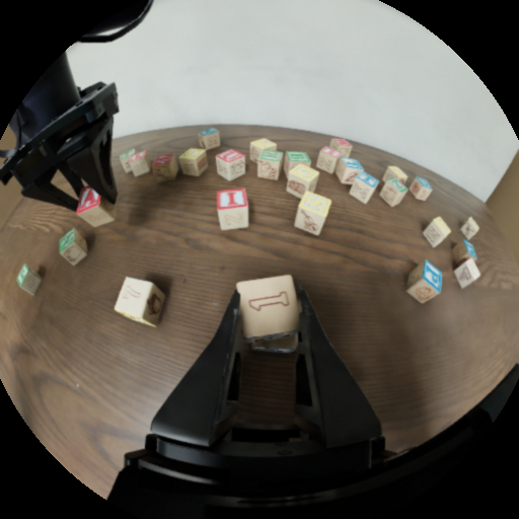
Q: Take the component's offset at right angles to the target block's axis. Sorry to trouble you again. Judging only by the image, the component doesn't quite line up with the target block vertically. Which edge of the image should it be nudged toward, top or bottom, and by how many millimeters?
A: Bottom, 4.7 mm

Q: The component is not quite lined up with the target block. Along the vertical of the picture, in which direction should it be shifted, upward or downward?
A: Downward

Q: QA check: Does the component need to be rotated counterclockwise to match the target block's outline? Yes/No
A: No

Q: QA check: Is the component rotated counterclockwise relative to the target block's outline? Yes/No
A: Yes

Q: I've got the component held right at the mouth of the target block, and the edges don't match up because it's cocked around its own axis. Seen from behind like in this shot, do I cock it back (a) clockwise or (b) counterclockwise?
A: a

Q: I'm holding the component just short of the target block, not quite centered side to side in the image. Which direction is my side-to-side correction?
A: Rightward.

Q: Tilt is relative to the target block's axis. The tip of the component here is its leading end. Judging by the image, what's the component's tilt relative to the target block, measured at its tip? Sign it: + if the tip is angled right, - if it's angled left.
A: 3°

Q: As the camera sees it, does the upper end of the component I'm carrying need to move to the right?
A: Yes

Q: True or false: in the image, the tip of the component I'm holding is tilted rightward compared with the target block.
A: True

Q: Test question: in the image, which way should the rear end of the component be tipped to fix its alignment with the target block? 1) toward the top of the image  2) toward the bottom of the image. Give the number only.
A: 1

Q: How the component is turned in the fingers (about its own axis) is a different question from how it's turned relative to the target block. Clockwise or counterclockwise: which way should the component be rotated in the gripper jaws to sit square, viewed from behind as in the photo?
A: Clockwise

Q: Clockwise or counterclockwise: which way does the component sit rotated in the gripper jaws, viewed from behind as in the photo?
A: Counterclockwise

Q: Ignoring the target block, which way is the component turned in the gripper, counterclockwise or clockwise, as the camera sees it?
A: It's turned counterclockwise in the gripper.
